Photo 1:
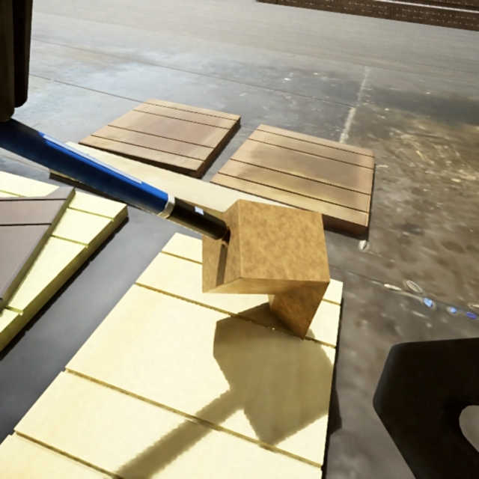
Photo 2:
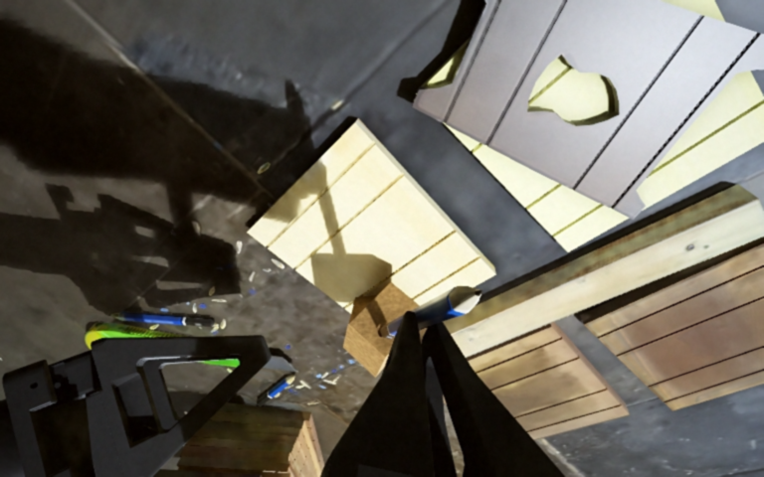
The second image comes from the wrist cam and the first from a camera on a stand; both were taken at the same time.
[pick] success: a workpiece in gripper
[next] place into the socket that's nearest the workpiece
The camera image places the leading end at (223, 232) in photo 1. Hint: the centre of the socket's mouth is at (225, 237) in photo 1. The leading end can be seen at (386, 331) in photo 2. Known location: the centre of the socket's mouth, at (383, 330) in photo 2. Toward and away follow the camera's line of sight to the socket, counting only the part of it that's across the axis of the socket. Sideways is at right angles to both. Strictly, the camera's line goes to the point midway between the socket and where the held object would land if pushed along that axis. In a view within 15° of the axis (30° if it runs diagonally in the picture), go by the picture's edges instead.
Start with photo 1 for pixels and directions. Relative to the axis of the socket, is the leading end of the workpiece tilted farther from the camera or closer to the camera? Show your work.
If it were straight, the workpiece would be seen about 68° from end-on
It's seen about 61° from end-on
Its rear end leans 68 - 61 = 7° closer to the camera, so its leading end points farther from the camera
Answer: Farther
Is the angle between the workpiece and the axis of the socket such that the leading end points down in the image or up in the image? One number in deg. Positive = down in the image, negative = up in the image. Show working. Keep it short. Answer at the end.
Leading end at (223, 232)
50 mm back along its center line: (86, 169)
If it were straight, that would be at (74, 214)
The difference has a component of 44.8 px up in the image
At about 3.35 px/mm, that's 44.8 / 3.35 = 13.4 mm
Its rear end leans asin(13.4 / 50) = 16° that way, so its leading end points down in the image
Answer: 16
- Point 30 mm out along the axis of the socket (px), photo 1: (144, 228)
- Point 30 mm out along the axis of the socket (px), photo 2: (393, 307)
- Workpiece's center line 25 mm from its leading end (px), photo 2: (395, 328)
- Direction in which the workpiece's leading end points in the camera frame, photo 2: [-0.17, 0.31, 0.94]
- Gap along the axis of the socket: 1.0 mm
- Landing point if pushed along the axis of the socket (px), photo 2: (386, 332)
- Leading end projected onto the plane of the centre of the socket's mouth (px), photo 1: (225, 232)
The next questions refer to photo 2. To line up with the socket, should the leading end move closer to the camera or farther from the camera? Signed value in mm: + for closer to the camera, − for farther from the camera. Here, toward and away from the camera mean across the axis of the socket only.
-0.7
